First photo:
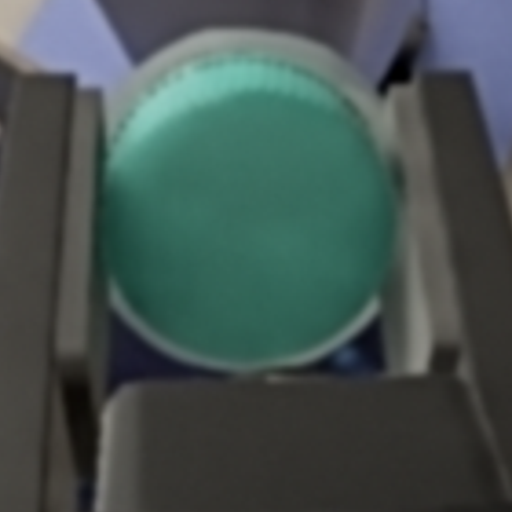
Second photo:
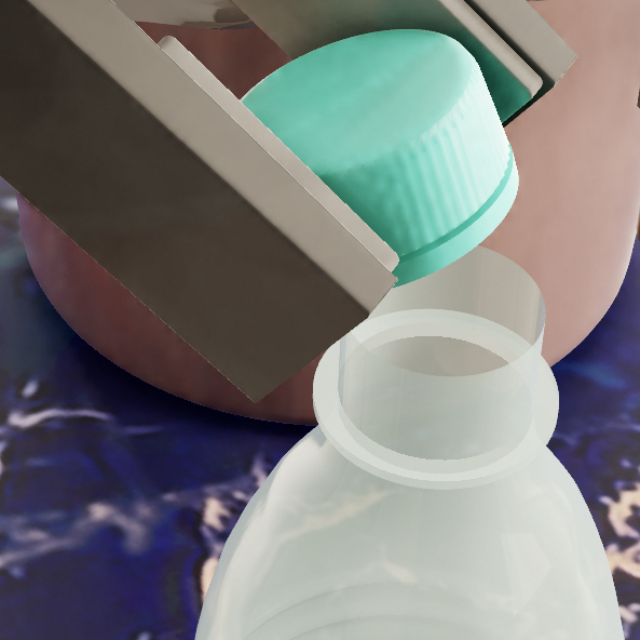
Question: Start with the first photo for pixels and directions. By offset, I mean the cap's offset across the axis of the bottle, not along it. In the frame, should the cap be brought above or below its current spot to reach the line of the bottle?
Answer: Above
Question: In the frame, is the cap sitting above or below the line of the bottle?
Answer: Below
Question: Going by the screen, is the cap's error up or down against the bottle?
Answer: The error is down on the screen.
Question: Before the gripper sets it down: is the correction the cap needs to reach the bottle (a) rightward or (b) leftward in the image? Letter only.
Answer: b
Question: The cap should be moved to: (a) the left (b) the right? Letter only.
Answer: a
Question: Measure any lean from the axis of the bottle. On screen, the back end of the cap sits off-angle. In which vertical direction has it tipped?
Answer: Down
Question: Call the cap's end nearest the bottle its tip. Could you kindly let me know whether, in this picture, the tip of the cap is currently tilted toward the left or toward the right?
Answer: The tip is tilted toward the left.
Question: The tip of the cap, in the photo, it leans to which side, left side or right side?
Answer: left
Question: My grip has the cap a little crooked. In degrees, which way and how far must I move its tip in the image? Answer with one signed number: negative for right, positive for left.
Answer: -5°
